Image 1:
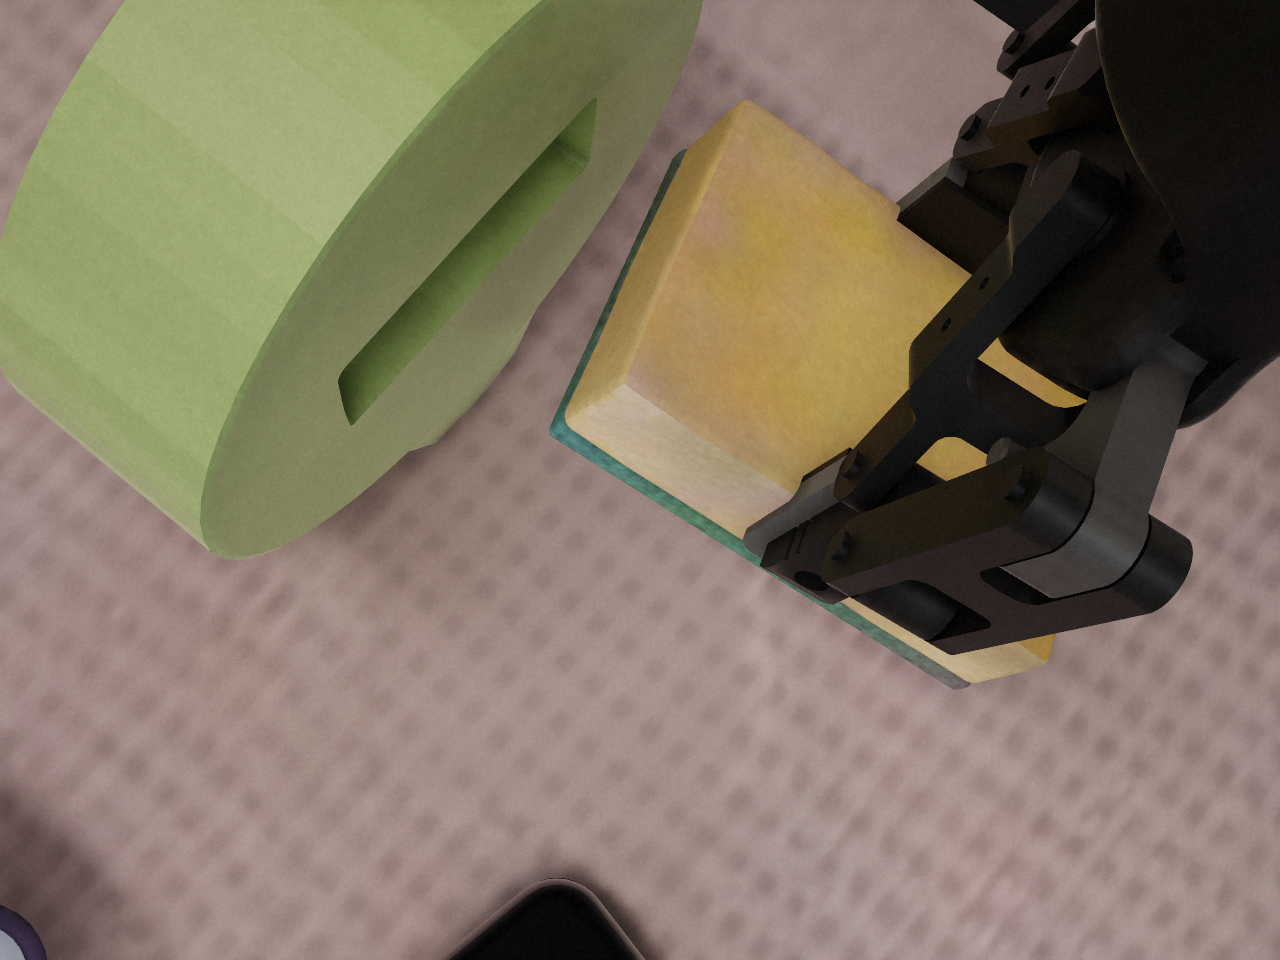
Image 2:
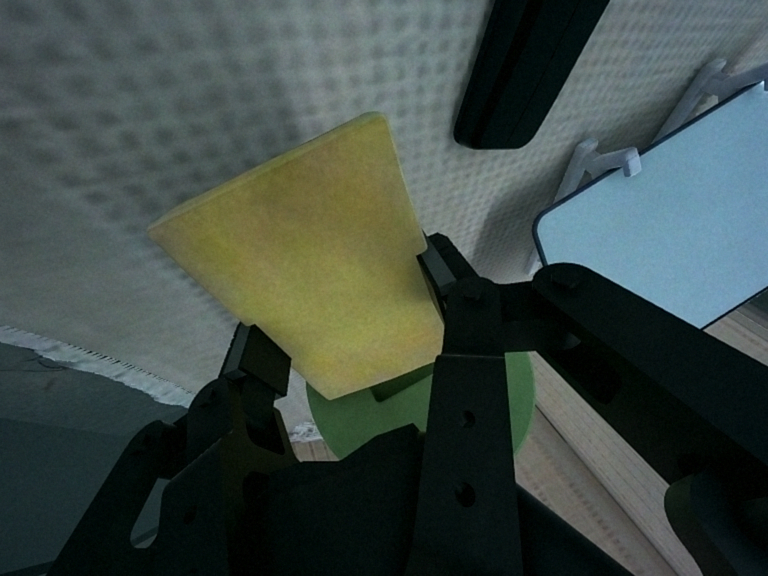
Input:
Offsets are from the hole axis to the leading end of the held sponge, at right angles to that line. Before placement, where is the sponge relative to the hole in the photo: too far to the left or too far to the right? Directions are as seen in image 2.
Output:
It's too far to the left.

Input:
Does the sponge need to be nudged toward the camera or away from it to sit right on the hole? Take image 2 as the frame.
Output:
Away from it

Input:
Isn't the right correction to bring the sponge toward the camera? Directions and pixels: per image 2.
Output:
No

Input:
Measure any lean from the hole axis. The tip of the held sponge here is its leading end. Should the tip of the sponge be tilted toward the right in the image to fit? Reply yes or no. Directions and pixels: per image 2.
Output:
no

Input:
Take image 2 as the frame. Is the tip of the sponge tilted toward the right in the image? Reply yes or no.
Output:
yes

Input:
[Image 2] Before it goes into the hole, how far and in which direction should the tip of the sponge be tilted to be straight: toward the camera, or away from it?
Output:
11° away from the camera

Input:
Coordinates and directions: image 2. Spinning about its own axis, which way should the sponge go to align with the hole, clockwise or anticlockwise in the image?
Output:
It should go anticlockwise.

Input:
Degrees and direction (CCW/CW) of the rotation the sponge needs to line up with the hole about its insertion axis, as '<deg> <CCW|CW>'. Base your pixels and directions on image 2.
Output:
15 CCW

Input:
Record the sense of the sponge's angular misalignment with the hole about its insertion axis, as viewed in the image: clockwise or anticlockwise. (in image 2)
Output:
clockwise
